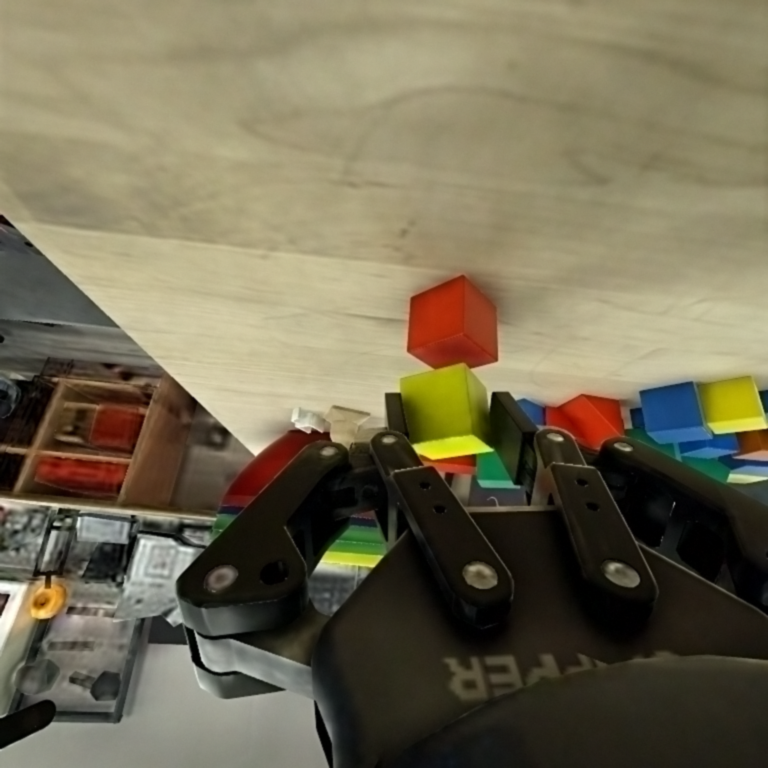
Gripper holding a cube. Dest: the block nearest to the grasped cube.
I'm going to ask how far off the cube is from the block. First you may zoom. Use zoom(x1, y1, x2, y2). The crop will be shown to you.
zoom(360, 260, 570, 470)
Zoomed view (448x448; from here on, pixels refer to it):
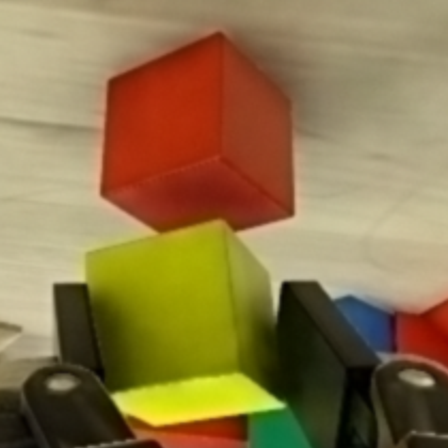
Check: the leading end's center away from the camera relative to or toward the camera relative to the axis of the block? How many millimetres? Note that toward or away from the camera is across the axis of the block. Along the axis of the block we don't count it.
away, 0.3 mm
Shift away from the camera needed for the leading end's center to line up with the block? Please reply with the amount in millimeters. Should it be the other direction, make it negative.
-0.3
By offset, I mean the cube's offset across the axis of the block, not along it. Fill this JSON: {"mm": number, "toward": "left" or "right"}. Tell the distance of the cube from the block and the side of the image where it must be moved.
{"mm": 3.4, "toward": "right"}
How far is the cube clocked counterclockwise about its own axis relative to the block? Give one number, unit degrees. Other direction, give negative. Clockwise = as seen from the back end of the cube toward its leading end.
-12
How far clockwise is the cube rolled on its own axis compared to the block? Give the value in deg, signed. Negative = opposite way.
12
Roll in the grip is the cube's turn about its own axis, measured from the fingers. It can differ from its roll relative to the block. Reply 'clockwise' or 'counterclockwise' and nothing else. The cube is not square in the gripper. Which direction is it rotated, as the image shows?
counterclockwise
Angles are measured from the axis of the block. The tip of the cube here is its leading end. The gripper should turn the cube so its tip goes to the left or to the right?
So the tip goes to the right.
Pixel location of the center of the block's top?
(197, 207)
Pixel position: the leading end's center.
(179, 261)
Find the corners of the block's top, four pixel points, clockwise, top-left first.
(96, 197), (220, 156), (297, 218), (179, 248)
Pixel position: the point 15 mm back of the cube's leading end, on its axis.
(185, 331)
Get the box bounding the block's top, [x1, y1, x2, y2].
[96, 156, 297, 248]
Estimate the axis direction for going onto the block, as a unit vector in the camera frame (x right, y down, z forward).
[0.08, -0.92, 0.39]
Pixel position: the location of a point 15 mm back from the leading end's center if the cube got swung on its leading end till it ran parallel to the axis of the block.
(177, 331)
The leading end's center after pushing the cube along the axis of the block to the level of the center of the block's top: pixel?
(180, 208)
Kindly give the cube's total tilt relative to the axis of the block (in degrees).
6°
